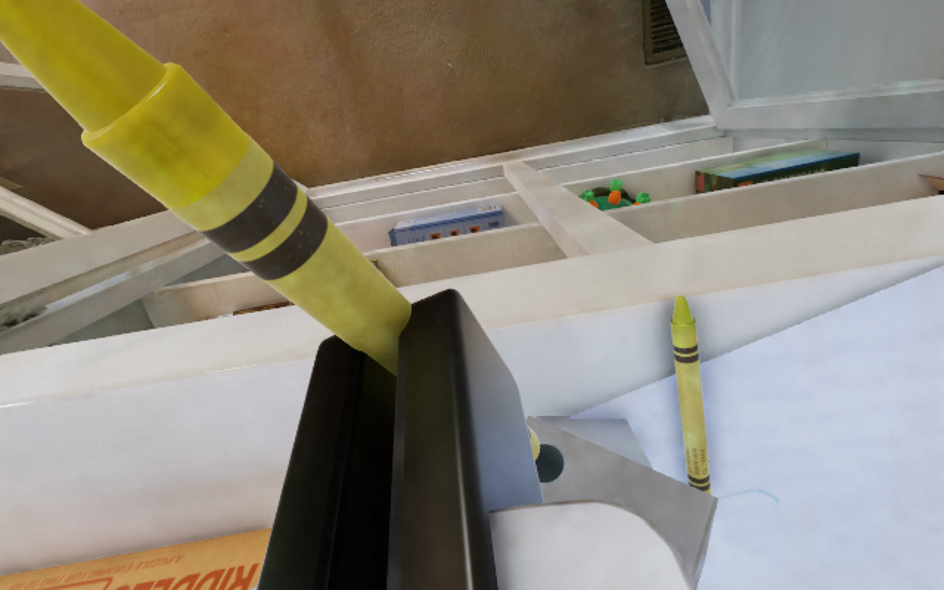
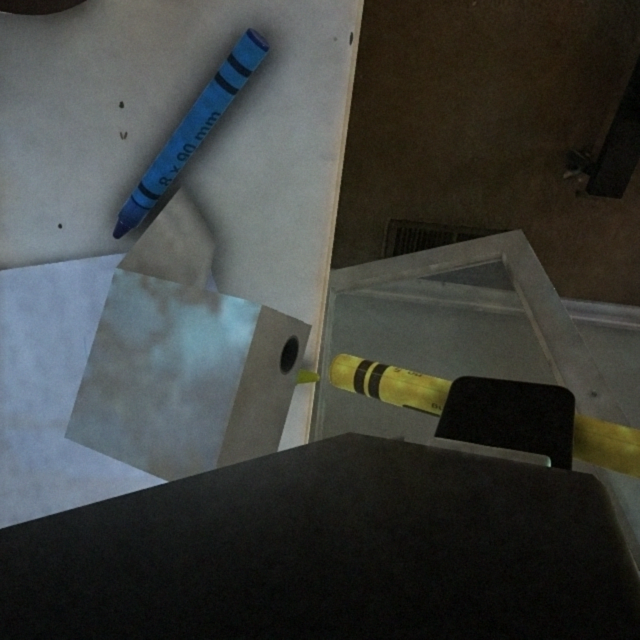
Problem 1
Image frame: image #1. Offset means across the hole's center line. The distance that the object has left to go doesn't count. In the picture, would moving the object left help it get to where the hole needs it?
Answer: No
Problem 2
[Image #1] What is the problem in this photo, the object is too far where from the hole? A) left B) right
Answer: A
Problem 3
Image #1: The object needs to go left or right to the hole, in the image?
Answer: Right
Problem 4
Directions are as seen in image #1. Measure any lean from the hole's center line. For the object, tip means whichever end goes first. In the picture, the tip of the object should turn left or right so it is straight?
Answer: left
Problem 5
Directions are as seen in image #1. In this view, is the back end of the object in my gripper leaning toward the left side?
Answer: Yes
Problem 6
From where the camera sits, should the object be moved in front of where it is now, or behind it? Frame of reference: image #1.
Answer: behind
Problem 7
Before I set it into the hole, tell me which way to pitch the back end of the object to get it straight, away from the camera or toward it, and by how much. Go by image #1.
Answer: Away from the camera by 8°
